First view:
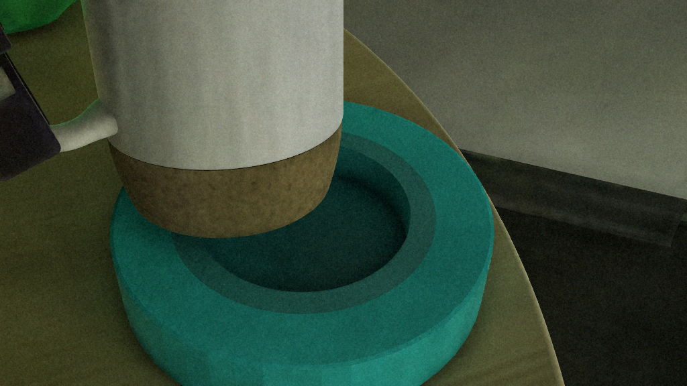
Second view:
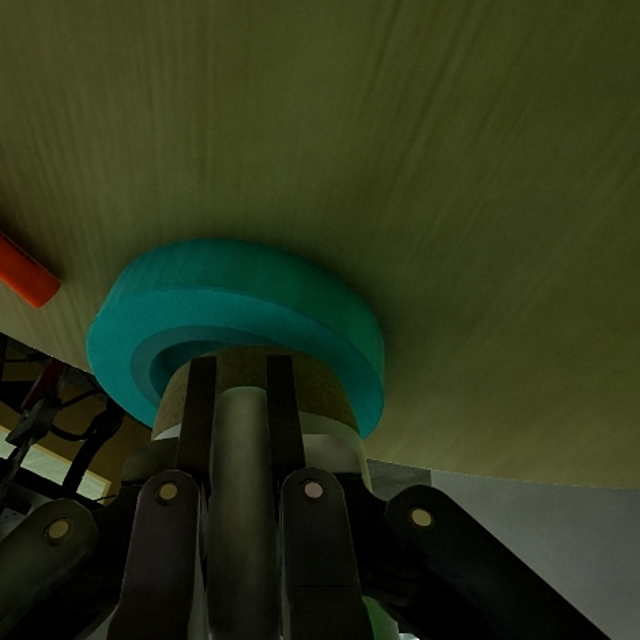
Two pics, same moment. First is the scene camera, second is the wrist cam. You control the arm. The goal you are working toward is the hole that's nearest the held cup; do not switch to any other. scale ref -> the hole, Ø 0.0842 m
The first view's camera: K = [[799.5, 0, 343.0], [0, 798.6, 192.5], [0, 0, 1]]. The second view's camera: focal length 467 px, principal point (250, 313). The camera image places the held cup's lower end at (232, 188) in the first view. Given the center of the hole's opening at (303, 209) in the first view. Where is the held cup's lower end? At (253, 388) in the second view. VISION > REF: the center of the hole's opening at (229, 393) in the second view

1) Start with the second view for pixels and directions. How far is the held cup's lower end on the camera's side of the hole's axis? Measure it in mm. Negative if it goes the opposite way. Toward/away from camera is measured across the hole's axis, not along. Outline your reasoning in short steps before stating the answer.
The second view: leading end at (253, 388), hole at (229, 393)
The first view: leading end at (232, 188), hole at (303, 209)
Let g be the gap along the axis, d the offset away from the second view's camera, and s the offset to the right in the second view
s ≈ 10.3 mm
In the second view it looks -4.9 mm out along the axis: 0.86 g + 0.51 d - 0.01 s = -4.9
In the first view it looks -27.6 mm across the axis (right is positive): 0.96 d - 0.29 s = -27.6
Solving: g = 9.6 mm, d = -25.6 mm
Answer: +25.6
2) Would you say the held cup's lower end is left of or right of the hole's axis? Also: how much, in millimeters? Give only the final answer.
Right, 10.3 mm
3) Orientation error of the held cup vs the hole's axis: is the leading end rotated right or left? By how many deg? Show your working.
Leading end at (253, 388)
50 mm back along its center line: (257, 505)
If it were straight, that would be at (228, 499)
The difference has a component of 30.1 px right
At about 2.63 px/mm, that's 30.1 / 2.63 = 11.4 mm
Its rear end leans asin(11.4 / 50) = 13° that way, so its leading end points left
Answer: Left, 13 degrees
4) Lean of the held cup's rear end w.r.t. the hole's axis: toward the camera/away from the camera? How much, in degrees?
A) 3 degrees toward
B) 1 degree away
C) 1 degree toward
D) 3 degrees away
D
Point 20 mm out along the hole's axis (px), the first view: (303, 171)
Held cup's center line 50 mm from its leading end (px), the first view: (221, 65)
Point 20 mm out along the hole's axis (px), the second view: (220, 429)
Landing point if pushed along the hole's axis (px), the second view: (257, 370)
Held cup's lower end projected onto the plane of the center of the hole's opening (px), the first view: (233, 206)
